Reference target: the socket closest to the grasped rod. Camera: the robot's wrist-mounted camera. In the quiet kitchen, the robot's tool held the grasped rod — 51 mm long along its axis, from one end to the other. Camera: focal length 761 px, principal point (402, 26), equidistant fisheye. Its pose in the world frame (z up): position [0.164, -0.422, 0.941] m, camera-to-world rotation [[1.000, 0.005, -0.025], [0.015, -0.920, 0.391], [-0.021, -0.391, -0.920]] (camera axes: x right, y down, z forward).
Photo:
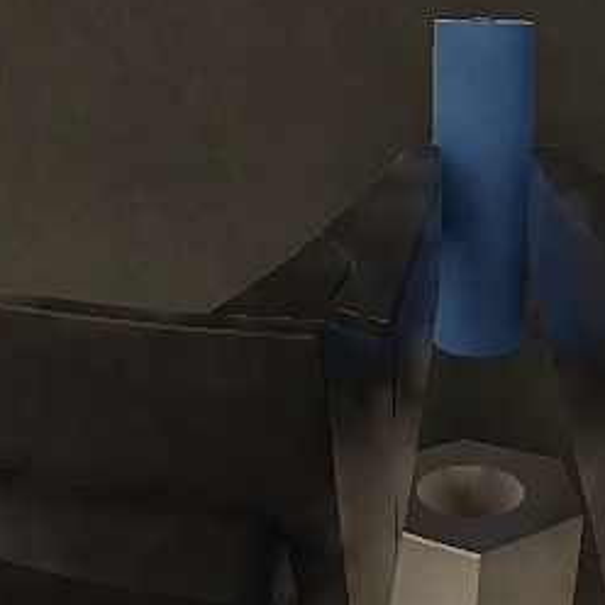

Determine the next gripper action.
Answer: Tilt the grasped rod's back end 6 deg to the far side, pivoting on its leading end. Move the grasped rod 9 mm to the near side. Then guide it straight in.
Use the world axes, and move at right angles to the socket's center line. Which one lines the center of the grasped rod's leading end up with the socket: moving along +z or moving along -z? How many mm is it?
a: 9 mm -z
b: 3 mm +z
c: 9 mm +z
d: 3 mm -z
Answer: c
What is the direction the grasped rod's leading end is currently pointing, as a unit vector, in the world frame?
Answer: [0.00, -0.90, -0.44]
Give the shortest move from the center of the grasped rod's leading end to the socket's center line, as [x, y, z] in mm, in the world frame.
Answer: [-0.9, -3.1, 8.6]
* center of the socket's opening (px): (471, 489)
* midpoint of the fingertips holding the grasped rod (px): (474, 179)
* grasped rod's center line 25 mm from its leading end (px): (482, 192)
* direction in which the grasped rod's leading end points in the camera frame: [0.00, 1.00, 0.05]
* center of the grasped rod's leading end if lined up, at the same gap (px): (475, 364)
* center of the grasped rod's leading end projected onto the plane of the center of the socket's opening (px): (473, 462)
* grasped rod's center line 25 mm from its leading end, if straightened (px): (481, 188)
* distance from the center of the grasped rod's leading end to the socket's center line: 9 mm
